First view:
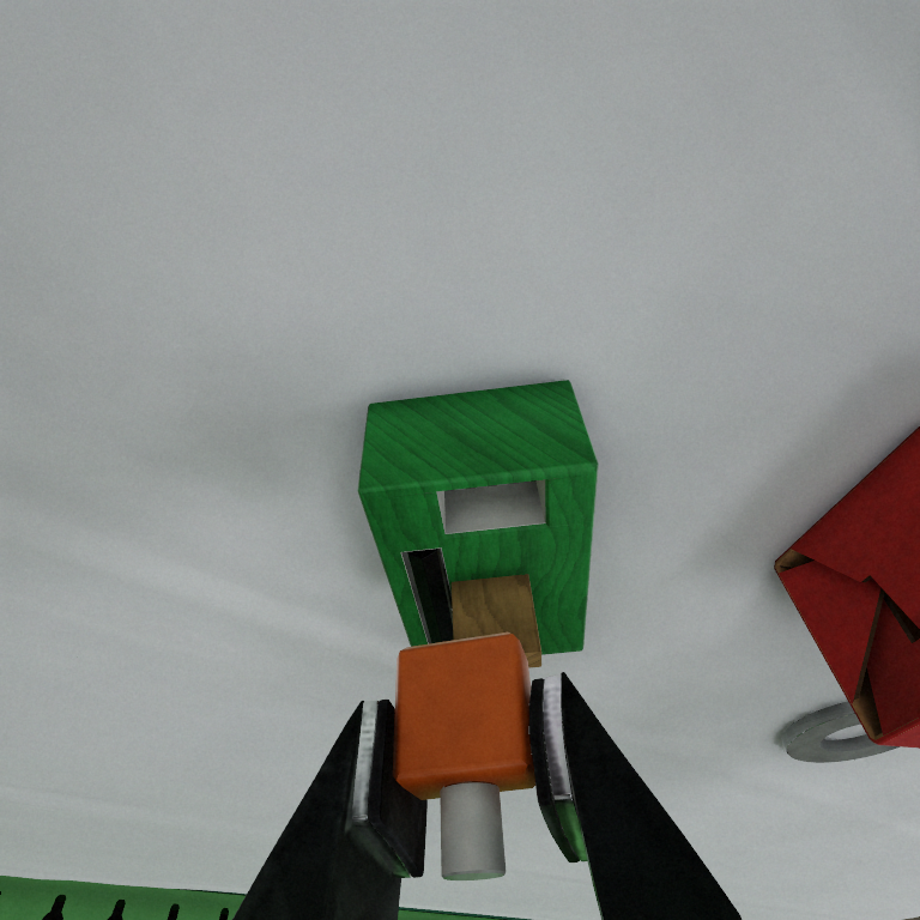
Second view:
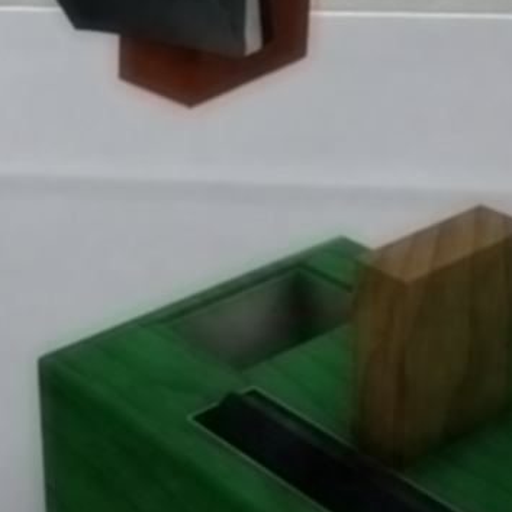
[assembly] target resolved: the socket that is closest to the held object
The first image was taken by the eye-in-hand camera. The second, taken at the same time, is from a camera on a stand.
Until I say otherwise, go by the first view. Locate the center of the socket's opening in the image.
(493,510)
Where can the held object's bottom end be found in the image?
(462,650)
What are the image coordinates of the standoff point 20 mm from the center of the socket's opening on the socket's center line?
(501,577)
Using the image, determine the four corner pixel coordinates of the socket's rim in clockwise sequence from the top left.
(435,493), (546,480), (547,526), (444,537)
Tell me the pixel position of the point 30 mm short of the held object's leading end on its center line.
(471,830)
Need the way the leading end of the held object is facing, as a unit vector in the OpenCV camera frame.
[-0.04, -0.74, 0.67]
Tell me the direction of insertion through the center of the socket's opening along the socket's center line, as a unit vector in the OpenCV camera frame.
[-0.05, -0.68, 0.74]
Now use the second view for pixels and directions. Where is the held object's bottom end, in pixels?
(213,75)
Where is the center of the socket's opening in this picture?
(271,312)
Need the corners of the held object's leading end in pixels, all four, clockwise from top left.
(112,85), (233,37), (310,65), (190,118)
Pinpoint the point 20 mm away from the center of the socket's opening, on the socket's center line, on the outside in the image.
(271,177)
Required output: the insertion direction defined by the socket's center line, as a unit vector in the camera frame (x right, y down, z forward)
[0.04, 0.96, 0.29]
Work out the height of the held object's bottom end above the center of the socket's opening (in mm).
36 mm
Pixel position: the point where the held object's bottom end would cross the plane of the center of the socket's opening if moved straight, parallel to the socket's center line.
(217,332)
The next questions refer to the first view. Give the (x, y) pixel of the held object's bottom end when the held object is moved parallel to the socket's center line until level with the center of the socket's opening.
(455,512)
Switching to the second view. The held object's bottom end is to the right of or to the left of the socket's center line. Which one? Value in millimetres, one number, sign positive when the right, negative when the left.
-7
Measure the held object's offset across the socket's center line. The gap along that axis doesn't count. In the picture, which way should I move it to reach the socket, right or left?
right
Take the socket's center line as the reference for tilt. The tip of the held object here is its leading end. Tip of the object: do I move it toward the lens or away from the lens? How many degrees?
Toward the lens, 4.1°
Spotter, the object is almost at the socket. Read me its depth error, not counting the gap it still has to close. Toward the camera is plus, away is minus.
+6 mm
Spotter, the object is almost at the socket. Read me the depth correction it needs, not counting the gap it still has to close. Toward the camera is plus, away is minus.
-6 mm
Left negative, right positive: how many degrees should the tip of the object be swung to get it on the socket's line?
2.7°
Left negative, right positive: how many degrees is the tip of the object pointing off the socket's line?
-2.7°
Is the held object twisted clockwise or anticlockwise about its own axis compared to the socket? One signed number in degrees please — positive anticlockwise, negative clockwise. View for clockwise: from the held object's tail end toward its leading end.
7.8
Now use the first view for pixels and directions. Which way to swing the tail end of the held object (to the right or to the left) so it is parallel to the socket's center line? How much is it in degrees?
right, 0.5 deg
